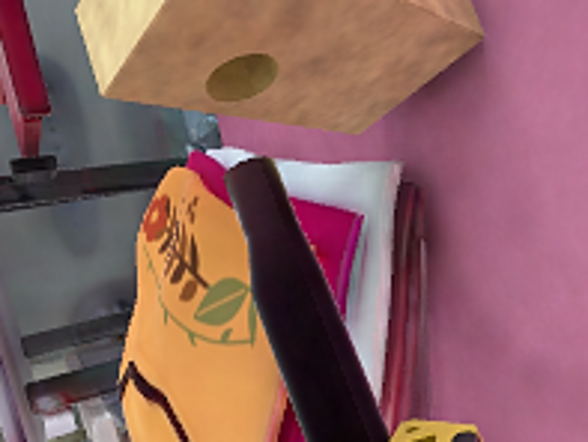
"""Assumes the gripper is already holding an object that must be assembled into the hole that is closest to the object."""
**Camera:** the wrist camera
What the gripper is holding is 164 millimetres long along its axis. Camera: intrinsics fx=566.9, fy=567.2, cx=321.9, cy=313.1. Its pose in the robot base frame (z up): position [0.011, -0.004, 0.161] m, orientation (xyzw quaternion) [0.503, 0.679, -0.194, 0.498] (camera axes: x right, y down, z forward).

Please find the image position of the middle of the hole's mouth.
[242, 79]
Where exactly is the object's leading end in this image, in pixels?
[248, 168]
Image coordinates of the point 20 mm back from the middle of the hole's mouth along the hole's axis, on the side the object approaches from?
[262, 136]
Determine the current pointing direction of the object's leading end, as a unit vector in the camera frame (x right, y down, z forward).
[-0.34, -0.93, 0.13]
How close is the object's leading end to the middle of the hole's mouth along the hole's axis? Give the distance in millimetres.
25.3 mm
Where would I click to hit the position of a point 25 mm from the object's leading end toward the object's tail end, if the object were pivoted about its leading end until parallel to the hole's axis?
[272, 240]
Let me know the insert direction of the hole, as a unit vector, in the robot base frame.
[-0.76, -0.65, 0.00]
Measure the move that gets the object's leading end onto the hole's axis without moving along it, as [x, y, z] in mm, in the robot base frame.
[-6.2, 7.2, -3.7]
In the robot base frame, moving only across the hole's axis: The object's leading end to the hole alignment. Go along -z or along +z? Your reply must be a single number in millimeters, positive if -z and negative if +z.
+3.7
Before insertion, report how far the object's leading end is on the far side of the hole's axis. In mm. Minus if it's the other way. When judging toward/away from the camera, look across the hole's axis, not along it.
+7.1
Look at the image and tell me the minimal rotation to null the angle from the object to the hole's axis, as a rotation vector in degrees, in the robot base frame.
[0, -1, 0]
